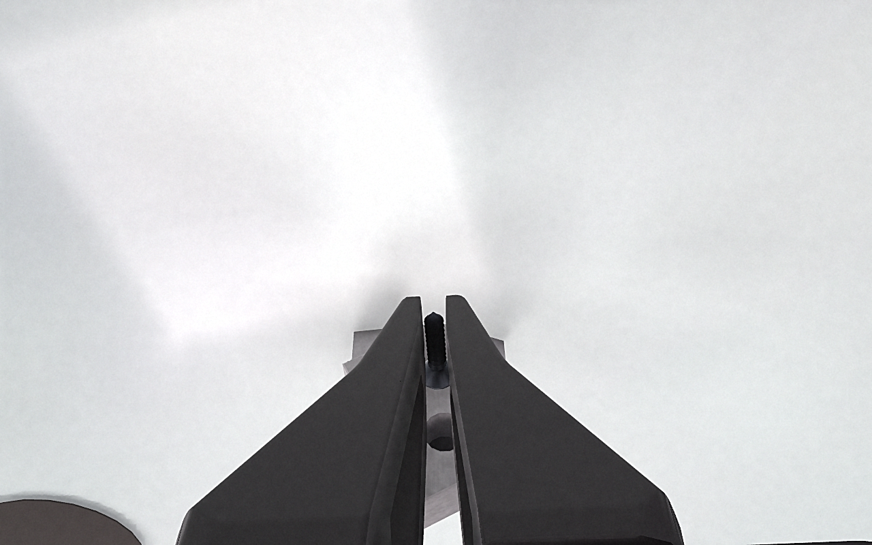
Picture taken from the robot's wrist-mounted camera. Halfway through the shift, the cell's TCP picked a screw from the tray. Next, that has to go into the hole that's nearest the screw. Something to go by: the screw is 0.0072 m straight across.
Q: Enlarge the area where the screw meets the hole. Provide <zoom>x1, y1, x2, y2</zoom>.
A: <zoom>320, 250, 540, 470</zoom>
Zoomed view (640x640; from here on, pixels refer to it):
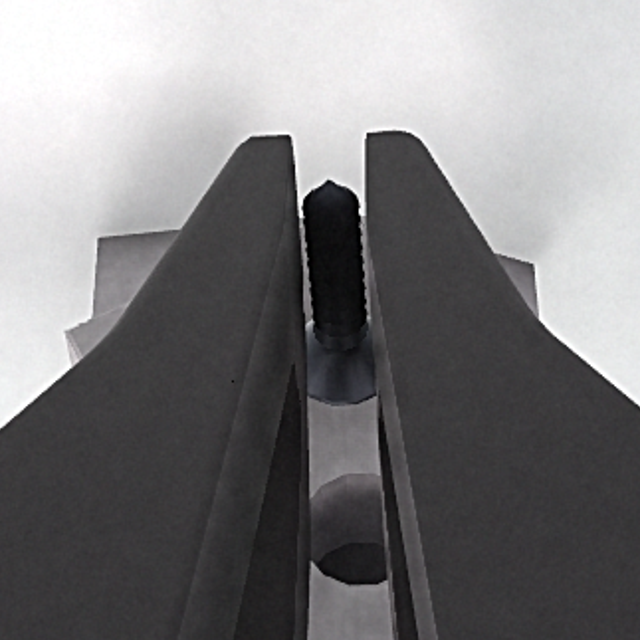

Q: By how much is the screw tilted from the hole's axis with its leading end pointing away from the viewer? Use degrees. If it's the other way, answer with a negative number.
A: -5.9

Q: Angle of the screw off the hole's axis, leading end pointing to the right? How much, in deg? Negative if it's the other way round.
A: 1.7

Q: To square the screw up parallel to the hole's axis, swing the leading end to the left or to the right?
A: left

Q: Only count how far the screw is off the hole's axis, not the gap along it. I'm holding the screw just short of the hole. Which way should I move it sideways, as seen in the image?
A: Right.

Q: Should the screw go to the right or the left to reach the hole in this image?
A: The right

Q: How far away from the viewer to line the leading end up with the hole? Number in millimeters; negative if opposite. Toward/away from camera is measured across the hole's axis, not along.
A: -4.2

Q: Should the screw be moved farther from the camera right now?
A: No
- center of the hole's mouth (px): [361, 528]
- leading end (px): [343, 360]
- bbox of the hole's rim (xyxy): [300, 473, 422, 585]
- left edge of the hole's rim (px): [299, 530]
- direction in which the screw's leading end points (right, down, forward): [0.05, 0.66, 0.75]
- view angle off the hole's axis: 25.4°
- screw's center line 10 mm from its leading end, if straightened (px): [341, 282]
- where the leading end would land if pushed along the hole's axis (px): [347, 475]
